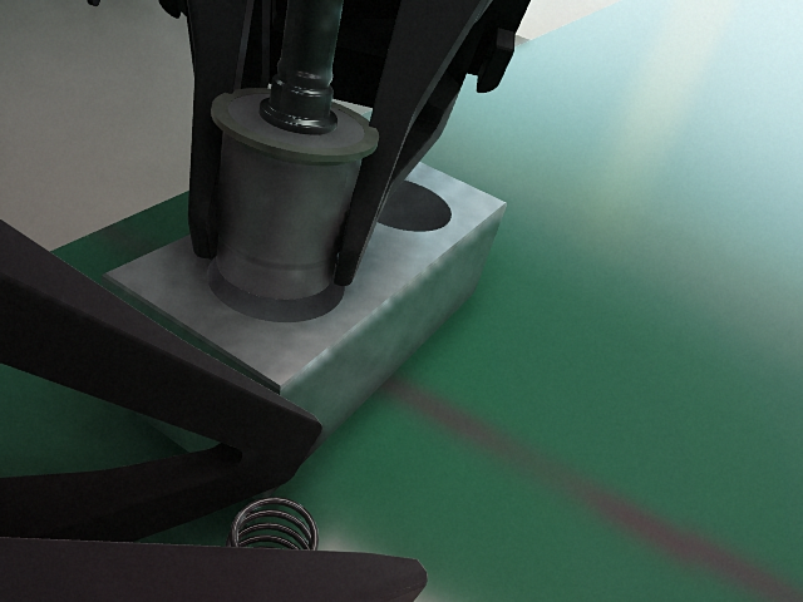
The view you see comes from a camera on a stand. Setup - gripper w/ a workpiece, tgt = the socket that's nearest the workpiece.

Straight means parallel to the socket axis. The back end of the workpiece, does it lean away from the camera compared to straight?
Yes

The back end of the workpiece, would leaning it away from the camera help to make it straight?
No

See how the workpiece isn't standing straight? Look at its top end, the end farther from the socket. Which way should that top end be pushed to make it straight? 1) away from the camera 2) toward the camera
2

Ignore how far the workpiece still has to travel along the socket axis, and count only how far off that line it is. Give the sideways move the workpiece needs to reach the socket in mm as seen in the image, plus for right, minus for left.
+0.7 mm
